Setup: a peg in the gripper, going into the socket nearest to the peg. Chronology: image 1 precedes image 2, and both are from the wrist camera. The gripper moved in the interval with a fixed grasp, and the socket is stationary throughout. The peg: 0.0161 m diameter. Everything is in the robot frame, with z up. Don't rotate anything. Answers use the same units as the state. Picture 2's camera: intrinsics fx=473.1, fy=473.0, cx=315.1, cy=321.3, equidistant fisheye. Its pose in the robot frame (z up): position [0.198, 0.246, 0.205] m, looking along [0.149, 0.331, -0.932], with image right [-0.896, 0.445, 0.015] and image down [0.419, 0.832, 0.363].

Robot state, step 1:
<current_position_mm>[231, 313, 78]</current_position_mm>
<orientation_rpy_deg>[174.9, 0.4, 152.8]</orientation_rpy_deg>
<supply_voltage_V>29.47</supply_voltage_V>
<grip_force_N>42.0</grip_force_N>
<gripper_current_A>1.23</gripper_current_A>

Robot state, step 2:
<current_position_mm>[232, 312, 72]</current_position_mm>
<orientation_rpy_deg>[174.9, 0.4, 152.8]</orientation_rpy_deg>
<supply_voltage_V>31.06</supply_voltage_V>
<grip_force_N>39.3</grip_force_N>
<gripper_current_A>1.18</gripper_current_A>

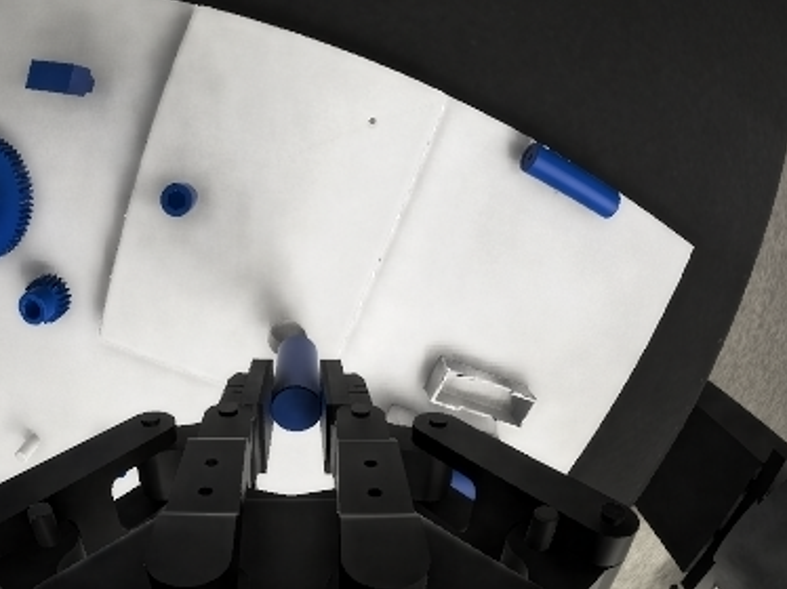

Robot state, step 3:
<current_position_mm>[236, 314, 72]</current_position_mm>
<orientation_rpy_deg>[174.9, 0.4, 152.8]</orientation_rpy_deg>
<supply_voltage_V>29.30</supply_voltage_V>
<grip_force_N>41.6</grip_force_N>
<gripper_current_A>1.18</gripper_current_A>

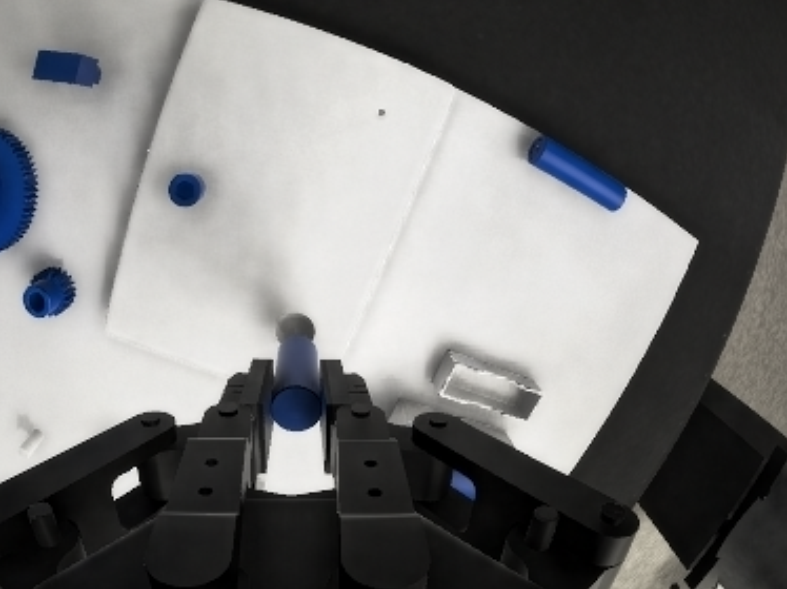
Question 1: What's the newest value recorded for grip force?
41.6 N
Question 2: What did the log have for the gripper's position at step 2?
[232, 312, 72]
